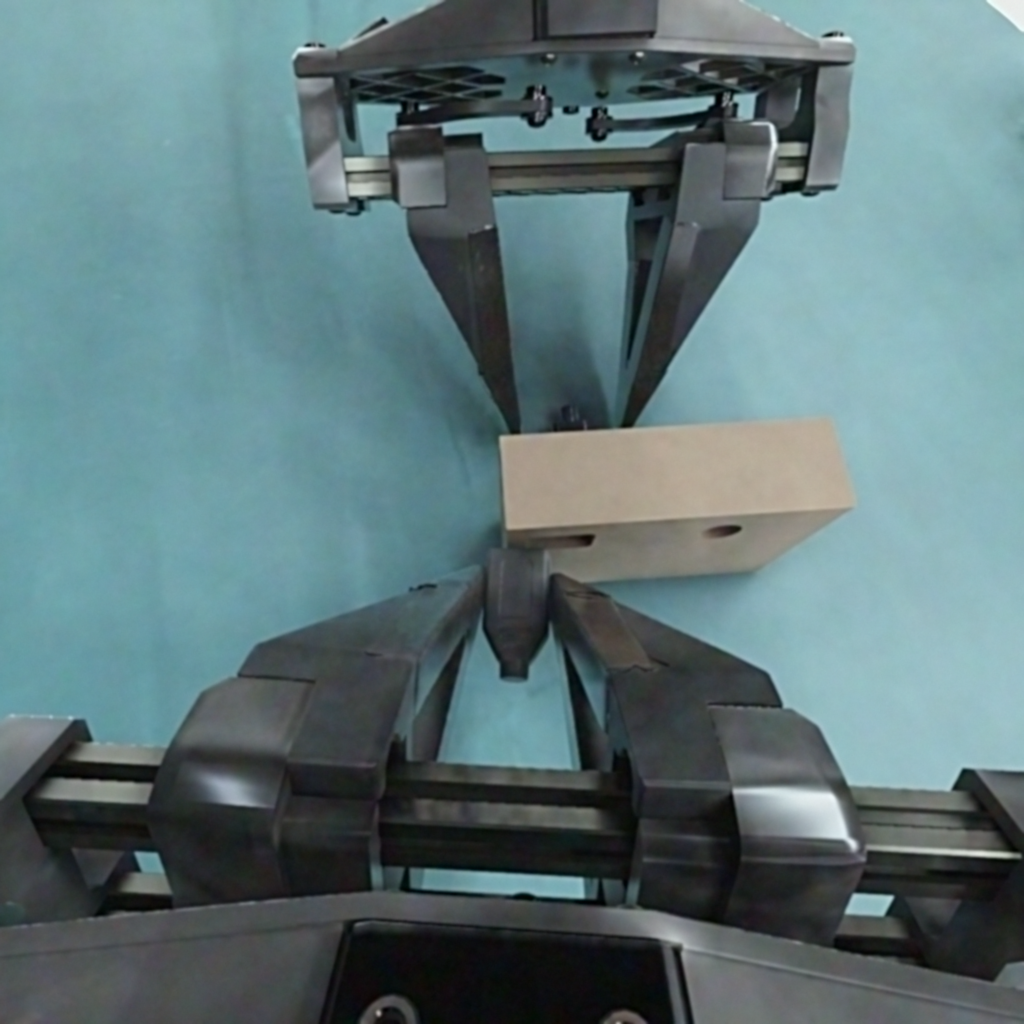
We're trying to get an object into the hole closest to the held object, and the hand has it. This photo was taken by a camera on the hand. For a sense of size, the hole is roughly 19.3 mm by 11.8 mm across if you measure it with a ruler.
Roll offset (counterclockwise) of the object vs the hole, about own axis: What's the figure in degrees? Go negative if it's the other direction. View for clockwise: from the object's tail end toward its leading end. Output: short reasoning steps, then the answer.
Across its leading end, its midline runs from x=489, y=553 to x=550, y=553
Matched to the hole, that would run from x=488, y=552 to x=550, y=555
So it's rolled about 6° counterclockwise
So: 6

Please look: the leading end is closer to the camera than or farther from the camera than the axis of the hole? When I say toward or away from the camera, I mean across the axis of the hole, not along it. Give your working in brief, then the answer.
Leading end at x=519, y=553, hole at x=559, y=542
Gap along the axis ≈ 1.3 mm
Pushed straight in, it lands at x=519, y=549
Its miss has a component of 2.9 px farther from the camera
Scale that way ≈ 1.05 px/mm
Offset = 2.9 / 1.05 = 2.8 mm
So: farther

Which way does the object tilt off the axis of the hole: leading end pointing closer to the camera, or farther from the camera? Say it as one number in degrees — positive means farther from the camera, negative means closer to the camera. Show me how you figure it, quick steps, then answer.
Leading end at x=519, y=553
30 mm back along its center line: x=514, y=660
If it were straight, that would be at x=528, y=662
The difference has a component of 1.8 px closer to the camera
At about 0.48 px/mm, that's 1.8 / 0.48 = 3.8 mm
Its tail end leans asin(3.8 / 30) = 7° that way, so its leading end points farther from the camera
So: 7

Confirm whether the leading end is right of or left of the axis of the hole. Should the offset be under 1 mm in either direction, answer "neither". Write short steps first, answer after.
Leading end at x=519, y=553, hole at x=559, y=542
Gap along the axis ≈ 1.3 mm
Pushed straight in, it lands at x=519, y=549
Its miss has a component of 40.5 px left
Scale that way ≈ 3.58 px/mm
Offset = 40.5 / 3.58 = 11.3 mm
So: left
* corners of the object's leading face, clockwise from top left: x=486, y=546, x=549, y=546, x=551, y=560, x=491, y=560
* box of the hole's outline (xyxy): [524, 533, 596, 551]
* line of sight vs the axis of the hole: 73°
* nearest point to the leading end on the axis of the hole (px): x=559, y=547
